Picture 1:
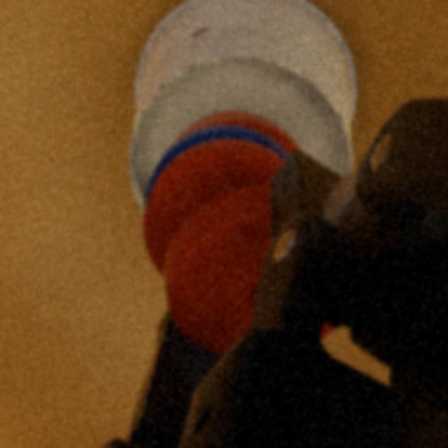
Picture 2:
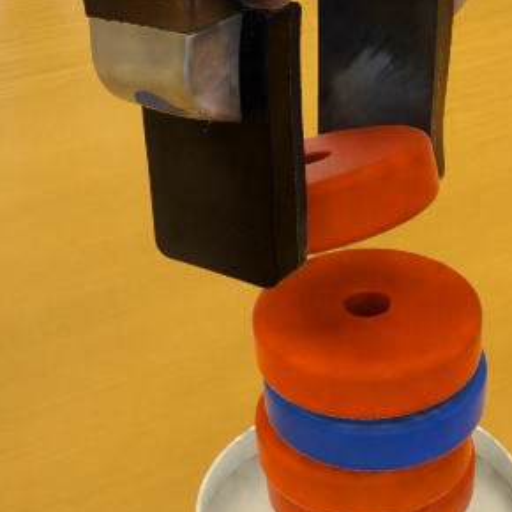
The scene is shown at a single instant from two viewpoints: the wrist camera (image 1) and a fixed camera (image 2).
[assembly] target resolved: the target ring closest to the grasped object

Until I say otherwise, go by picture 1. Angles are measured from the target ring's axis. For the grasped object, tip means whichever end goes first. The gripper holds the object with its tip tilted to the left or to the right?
The tip is tilted to the left.

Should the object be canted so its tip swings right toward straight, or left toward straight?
Right

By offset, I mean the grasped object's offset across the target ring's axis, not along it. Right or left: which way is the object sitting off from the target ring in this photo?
right

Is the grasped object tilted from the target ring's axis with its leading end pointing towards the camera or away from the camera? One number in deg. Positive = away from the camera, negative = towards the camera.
-14

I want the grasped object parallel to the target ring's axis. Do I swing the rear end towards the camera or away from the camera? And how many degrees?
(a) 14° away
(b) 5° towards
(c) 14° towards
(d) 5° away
c

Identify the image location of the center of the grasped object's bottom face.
[258, 262]

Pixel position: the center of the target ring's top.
[228, 232]

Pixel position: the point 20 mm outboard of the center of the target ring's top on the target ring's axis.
[225, 271]

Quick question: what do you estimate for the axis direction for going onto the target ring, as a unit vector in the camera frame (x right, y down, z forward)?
[-0.03, -0.25, 0.97]

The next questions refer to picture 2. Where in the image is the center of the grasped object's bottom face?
[322, 220]

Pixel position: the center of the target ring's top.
[366, 302]

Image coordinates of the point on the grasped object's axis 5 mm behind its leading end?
[314, 190]

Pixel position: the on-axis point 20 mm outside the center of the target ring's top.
[363, 192]

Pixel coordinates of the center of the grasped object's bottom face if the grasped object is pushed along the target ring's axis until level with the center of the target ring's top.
[326, 304]

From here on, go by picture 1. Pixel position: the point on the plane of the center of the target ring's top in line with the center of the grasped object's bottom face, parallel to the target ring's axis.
[258, 233]

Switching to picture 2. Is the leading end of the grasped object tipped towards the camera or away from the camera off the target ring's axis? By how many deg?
towards, 15°

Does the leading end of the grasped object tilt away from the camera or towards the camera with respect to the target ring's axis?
towards
